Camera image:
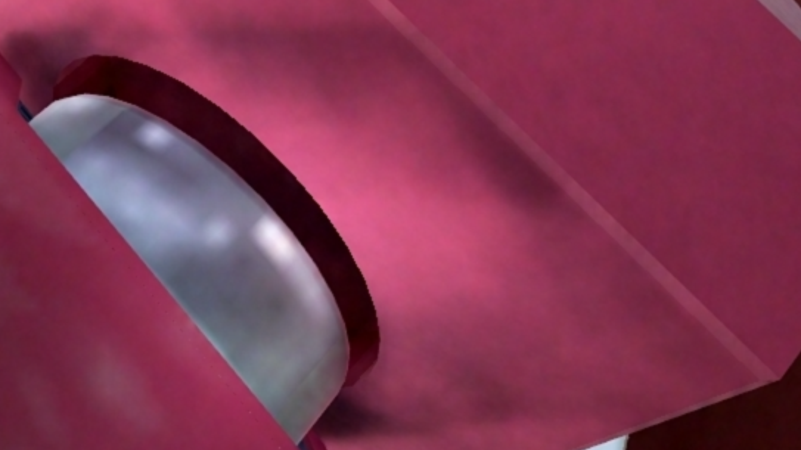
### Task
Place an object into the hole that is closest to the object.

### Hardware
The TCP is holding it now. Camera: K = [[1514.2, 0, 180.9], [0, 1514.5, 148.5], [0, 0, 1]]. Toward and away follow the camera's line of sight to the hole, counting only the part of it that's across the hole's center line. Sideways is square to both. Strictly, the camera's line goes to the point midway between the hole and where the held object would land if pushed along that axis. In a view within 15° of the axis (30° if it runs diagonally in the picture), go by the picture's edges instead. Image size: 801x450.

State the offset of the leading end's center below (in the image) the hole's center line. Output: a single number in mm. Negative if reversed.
0.4
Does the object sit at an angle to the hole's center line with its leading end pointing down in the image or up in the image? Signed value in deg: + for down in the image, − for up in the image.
-1
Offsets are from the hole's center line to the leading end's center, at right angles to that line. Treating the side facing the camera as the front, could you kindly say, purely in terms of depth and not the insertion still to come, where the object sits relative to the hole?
Behind it
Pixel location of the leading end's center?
(195, 245)
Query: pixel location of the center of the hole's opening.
(207, 228)
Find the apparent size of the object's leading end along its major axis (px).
399
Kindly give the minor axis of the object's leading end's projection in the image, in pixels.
157
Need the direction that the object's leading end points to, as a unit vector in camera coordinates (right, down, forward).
[0.65, -0.63, 0.42]
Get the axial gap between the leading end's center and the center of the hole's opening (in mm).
1.1
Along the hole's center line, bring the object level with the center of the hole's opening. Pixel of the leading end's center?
(201, 238)
